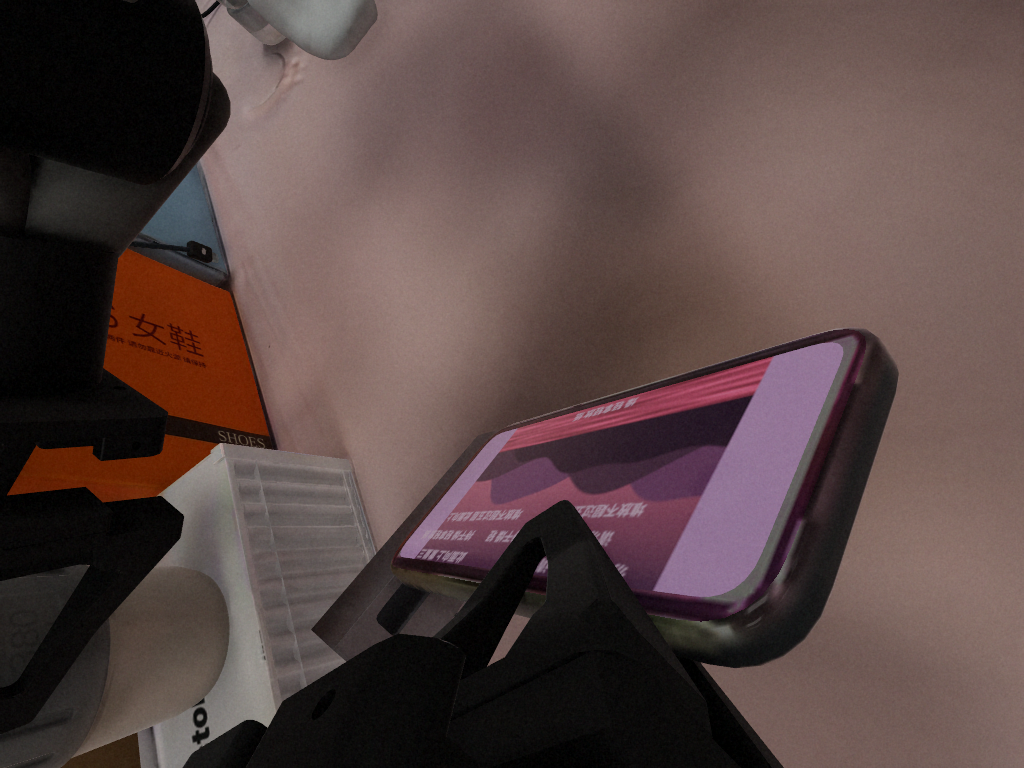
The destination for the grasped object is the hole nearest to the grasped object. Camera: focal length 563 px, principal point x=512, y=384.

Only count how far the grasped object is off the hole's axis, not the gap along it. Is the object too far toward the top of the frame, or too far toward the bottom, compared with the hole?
Too far toward the top
